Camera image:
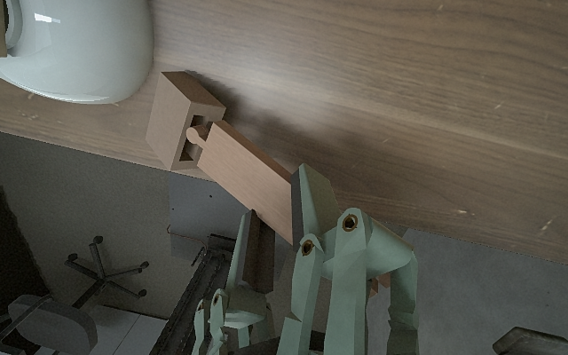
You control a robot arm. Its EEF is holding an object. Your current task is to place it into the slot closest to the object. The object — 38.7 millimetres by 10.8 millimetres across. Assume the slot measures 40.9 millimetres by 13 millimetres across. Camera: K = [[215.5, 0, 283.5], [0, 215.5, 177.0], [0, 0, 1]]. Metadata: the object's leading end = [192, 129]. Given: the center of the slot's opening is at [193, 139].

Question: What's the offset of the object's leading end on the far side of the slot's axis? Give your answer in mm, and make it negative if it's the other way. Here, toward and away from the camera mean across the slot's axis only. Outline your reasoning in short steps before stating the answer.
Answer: Leading end at [192, 129], slot at [193, 139]
Gap along the axis ≈ 2.7 mm
Pushed straight in, it lands at [190, 127]
Its miss has a component of 11.8 px toward the camera
Scale that way ≈ 1.05 px/mm
Offset = 11.8 / 1.05 = 11.2 mm
Answer: -11.2
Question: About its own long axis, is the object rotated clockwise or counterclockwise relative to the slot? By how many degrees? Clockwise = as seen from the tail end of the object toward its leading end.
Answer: Counterclockwise, 5 degrees
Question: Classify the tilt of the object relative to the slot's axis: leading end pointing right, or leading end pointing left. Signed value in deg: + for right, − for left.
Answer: -7
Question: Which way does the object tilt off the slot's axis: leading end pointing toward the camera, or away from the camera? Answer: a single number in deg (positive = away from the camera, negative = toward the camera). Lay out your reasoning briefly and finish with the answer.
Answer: If it were straight, the object would be seen about 43° from end-on
It's seen about 59° from end-on
Its tail end leans 59 - 43 = 16° away from the camera, so its leading end points toward the camera
Answer: -16
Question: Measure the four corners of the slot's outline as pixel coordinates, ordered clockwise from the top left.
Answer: [193, 114], [209, 116], [193, 160], [178, 161]
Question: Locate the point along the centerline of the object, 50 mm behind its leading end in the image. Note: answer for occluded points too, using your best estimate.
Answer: [244, 172]
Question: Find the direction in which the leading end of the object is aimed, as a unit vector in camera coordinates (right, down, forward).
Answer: [-0.78, -0.62, 0.10]
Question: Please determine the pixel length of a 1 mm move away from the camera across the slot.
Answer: 1.0
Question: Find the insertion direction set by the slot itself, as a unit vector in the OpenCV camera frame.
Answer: [-0.67, -0.63, 0.38]
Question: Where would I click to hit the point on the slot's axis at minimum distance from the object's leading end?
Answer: [195, 141]
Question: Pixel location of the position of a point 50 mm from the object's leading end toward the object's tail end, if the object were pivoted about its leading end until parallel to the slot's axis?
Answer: [232, 172]
